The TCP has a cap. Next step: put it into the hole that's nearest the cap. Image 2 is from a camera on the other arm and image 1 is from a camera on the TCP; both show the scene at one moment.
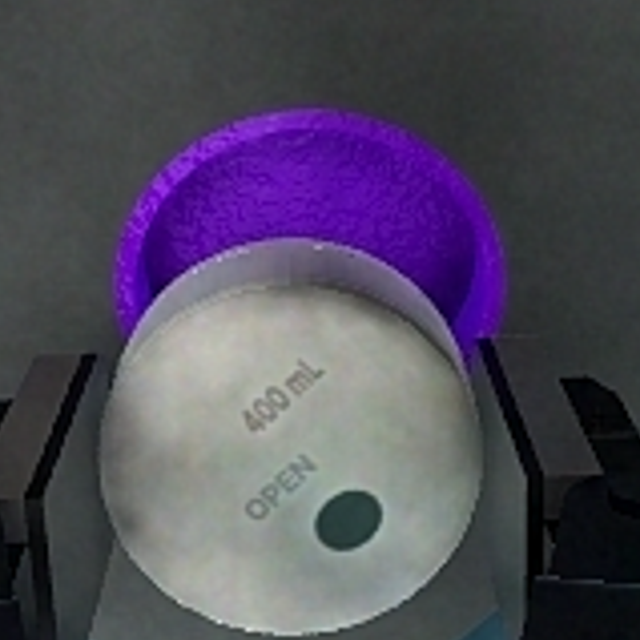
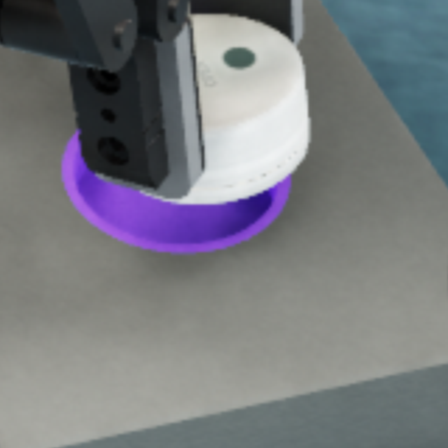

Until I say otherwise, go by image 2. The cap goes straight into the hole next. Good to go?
Not yet. Swing the cap's back end 8 degrees to the right and 4 degrees nearer to the camera, pivoting on its leading end. Shift the cap 5.9 mm to the left and 5.1 mm further from the camera. Then slide it straight in.
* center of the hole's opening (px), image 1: (310, 293)
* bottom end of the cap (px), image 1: (292, 405)
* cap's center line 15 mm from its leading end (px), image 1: (291, 459)
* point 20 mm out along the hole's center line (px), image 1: (311, 377)
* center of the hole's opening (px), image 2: (175, 169)
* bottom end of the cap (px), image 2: (206, 140)
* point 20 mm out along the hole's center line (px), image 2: (180, 97)
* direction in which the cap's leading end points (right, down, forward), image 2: [0.16, 0.84, 0.52]
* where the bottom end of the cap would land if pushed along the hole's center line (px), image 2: (202, 189)
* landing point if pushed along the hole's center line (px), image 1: (293, 347)
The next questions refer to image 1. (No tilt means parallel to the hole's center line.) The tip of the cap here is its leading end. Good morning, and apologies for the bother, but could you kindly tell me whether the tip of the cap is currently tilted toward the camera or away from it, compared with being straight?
Away
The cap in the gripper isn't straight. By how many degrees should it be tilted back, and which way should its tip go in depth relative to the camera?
10°, tip toward the camera
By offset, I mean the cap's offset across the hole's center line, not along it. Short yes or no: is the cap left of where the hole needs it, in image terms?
Yes
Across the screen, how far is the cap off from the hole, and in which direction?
2.1 mm to the left
